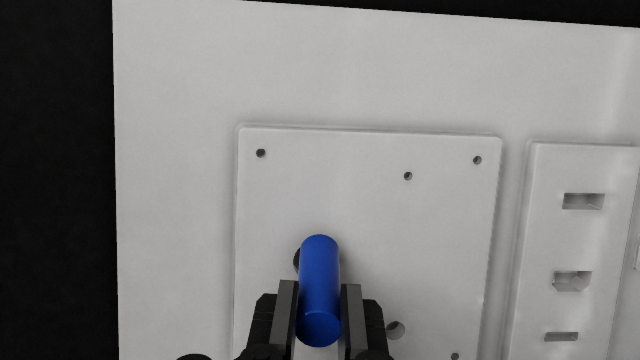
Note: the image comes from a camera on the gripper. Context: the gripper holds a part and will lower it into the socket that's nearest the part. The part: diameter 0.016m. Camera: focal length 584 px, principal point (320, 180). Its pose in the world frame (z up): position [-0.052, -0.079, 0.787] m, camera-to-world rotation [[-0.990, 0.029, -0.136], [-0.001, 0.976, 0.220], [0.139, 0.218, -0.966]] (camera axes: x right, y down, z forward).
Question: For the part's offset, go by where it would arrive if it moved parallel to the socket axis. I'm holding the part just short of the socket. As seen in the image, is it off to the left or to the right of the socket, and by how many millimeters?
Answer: To the right, 3.8 mm
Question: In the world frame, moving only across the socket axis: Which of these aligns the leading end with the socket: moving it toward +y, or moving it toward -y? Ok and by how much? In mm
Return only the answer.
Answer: +y, 5.8 mm
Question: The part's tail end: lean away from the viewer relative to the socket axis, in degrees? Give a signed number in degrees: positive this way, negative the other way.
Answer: +10.0
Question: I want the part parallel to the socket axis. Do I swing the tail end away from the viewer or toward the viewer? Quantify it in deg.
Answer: Toward, 10.0 degrees
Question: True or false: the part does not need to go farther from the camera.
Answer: False
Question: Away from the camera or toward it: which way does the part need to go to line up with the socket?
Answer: away
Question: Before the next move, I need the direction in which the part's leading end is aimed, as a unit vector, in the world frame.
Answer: [-0.14, -0.23, -0.96]
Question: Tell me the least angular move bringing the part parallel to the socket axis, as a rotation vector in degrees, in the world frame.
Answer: [14, -8, 0]
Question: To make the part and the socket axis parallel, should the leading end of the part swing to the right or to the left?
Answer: Left
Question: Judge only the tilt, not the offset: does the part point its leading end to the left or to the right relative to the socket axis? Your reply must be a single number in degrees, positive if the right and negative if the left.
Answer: +12.5
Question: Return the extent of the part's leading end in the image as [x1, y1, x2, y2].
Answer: [300, 233, 338, 266]
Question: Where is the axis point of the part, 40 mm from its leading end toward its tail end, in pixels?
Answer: (318, 312)
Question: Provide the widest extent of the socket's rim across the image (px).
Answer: 41 px
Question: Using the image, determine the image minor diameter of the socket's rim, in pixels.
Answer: 38 px
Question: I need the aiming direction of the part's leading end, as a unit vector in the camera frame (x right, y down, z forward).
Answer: [0.01, -0.44, 0.90]
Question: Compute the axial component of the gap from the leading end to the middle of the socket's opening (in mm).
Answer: 2.5 mm
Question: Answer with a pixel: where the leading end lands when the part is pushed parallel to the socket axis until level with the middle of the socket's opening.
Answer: (318, 248)
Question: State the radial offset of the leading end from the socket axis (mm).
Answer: 6.1 mm
